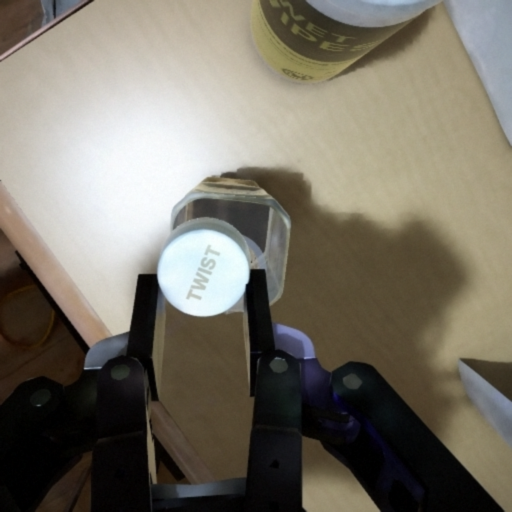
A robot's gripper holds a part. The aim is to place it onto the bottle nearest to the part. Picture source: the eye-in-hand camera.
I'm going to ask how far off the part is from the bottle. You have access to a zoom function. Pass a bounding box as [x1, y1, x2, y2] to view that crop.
[110, 180, 320, 390]
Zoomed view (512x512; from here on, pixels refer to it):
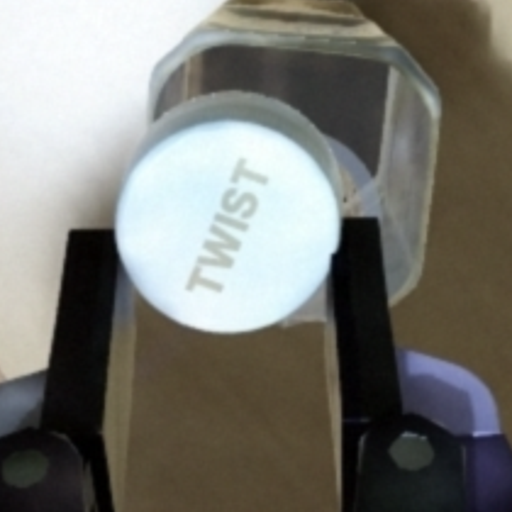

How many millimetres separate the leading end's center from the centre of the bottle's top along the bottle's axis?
Can't tell exactly when looking along the axis: roughly 0 to 19 mm. A side view would settle it.

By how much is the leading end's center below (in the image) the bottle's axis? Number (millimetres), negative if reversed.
-10

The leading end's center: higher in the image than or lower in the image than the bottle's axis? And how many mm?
Higher, 10 mm

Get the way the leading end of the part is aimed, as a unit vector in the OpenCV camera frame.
[-0.05, -0.20, 0.98]

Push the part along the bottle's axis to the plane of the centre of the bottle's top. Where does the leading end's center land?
(236, 183)

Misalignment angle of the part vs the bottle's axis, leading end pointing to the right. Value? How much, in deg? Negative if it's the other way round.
0

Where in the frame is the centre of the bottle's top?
(288, 247)

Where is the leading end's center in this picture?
(233, 196)
